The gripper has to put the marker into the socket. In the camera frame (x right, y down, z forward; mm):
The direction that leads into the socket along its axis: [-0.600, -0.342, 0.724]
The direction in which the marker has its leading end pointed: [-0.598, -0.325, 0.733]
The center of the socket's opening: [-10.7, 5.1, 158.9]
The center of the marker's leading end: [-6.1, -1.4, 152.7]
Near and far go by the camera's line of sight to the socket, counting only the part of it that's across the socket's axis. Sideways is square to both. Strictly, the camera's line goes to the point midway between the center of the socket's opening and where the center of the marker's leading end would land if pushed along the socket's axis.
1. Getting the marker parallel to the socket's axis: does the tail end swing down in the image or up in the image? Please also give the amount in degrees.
Down, 0.7°
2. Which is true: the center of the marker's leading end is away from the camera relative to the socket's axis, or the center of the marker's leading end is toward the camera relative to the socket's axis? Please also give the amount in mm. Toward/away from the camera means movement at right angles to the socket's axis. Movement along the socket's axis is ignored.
Toward, 4 mm
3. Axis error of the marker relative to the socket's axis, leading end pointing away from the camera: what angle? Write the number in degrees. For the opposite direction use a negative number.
0.8
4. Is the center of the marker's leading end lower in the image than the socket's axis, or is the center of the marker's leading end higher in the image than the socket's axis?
Higher
